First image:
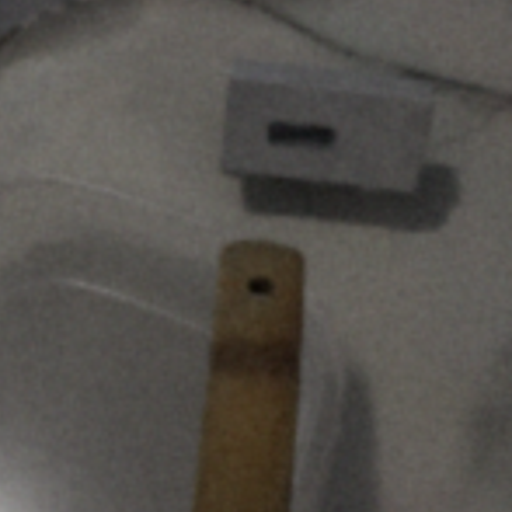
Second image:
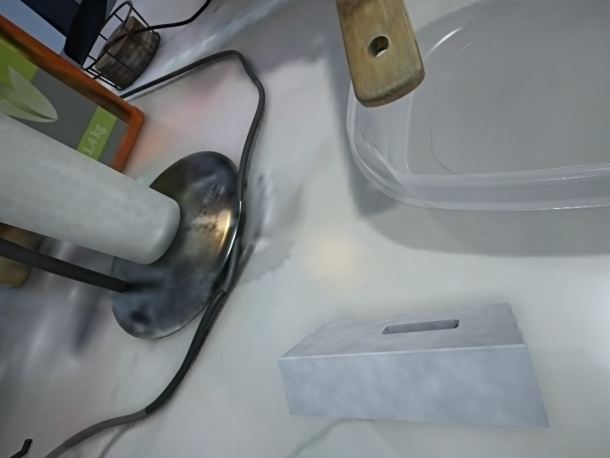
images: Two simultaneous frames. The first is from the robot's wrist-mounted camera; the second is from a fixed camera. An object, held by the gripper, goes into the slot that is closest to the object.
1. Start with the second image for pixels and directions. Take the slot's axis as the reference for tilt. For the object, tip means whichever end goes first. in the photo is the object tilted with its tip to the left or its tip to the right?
left

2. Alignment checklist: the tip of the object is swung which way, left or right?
left

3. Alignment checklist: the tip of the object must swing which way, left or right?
right

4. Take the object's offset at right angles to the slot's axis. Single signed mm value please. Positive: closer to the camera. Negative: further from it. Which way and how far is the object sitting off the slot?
3.7

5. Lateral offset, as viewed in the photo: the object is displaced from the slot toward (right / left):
Right

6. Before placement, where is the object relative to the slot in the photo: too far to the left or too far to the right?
It's too far to the right.

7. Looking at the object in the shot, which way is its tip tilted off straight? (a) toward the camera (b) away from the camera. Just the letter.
a

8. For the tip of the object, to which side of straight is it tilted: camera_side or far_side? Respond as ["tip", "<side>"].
["tip", "camera_side"]
